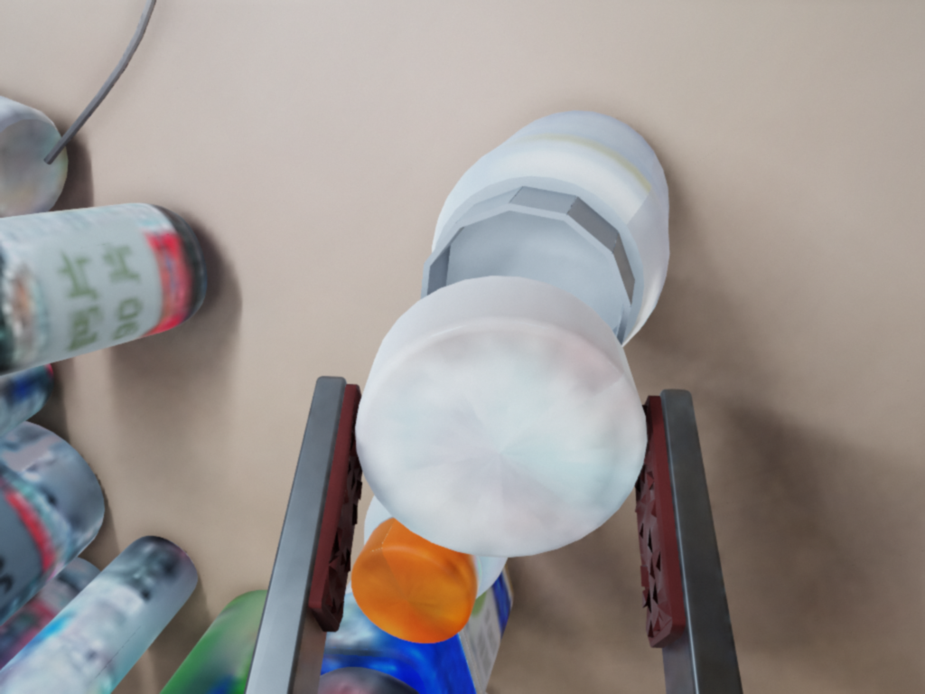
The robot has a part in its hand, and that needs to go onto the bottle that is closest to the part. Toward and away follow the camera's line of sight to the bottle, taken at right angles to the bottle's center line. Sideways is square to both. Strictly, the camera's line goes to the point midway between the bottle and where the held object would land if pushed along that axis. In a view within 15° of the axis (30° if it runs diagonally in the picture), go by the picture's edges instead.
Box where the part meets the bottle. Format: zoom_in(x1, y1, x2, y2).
zoom_in(260, 110, 730, 580)
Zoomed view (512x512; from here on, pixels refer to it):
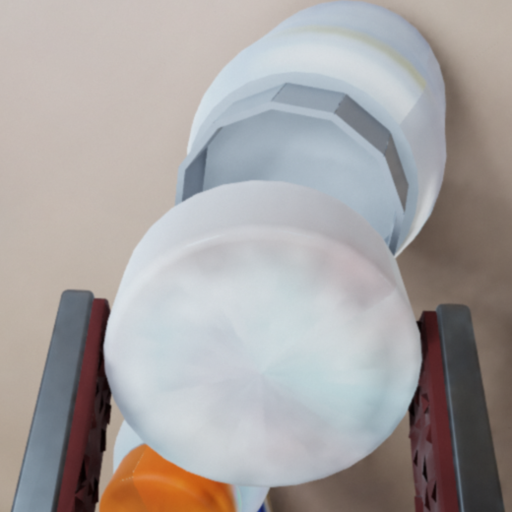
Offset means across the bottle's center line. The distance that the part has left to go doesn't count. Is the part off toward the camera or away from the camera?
away from the camera
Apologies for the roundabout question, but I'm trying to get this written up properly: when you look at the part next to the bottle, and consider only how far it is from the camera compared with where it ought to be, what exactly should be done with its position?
Move it closer to the camera
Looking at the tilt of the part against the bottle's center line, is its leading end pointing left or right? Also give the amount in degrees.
Left, 12°
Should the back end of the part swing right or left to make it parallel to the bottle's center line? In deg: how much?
Left, 12°
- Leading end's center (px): [261, 308]
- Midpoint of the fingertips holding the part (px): [262, 326]
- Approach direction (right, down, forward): [0.26, -0.41, 0.87]
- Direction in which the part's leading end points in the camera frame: [0.05, -0.47, 0.88]
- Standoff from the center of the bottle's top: 15 mm
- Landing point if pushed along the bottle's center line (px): [277, 272]
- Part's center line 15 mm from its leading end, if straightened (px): [242, 350]
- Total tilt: 12°
